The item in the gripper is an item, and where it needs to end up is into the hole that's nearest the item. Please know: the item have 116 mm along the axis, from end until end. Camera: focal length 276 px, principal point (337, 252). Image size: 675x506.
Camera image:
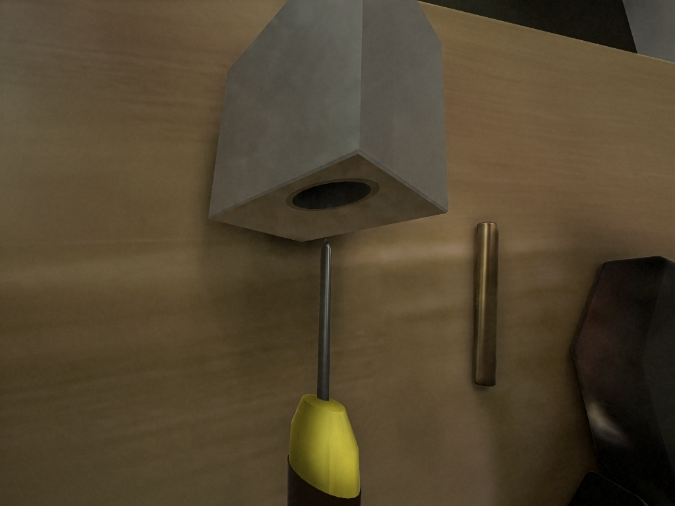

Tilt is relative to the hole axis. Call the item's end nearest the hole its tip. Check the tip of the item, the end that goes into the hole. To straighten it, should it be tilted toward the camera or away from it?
Toward the camera
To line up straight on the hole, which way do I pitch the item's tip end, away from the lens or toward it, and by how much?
Toward the lens, 3°
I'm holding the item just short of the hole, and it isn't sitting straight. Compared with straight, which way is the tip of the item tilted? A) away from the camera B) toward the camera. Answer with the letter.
A
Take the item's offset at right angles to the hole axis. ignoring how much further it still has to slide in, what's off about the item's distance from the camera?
it's too close
